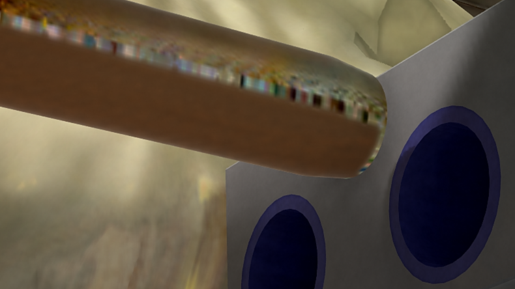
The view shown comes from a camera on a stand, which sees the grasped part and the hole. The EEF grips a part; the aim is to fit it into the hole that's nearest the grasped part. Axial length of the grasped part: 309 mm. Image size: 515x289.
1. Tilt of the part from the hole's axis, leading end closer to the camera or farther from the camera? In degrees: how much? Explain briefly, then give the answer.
Leading end at (359, 128)
50 mm back along its center line: (169, 81)
If it were straight, that would be at (162, 87)
The difference has a component of 4.9 px closer to the camera
At about 2.1 px/mm, that's 4.9 / 2.1 = 2.3 mm
Its rear end leans asin(2.3 / 50) = 3° that way, so its leading end points farther from the camera
Answer: 3° farther
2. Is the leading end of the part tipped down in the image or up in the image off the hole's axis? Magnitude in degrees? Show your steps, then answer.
Leading end at (359, 128)
50 mm back along its center line: (169, 81)
If it were straight, that would be at (162, 87)
The difference has a component of 6.8 px up in the image
At about 4.77 px/mm, that's 6.8 / 4.77 = 1.4 mm
Its rear end leans asin(1.4 / 50) = 2° that way, so its leading end points down in the image
Answer: 2° down
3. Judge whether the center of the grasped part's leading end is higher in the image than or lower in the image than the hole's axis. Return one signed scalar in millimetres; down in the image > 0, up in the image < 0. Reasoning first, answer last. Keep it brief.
Leading end at (359, 128), hole at (442, 195)
Gap along the axis ≈ 15.5 mm
Pushed straight in, it lands at (415, 139)
Its miss has a component of 49.5 px up in the image
Scale that way ≈ 4.44 px/mm
Offset = 49.5 / 4.44 = 11.1 mm
Answer: -11.1
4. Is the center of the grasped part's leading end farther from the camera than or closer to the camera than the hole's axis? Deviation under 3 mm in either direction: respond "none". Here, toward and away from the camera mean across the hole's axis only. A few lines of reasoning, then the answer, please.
Leading end at (359, 128), hole at (442, 195)
Gap along the axis ≈ 15.5 mm
Pushed straight in, it lands at (415, 139)
Its miss has a component of 36.9 px farther from the camera
Scale that way ≈ 2.59 px/mm
Offset = 36.9 / 2.59 = 14.2 mm
Answer: Farther
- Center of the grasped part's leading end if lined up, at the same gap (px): (384, 184)
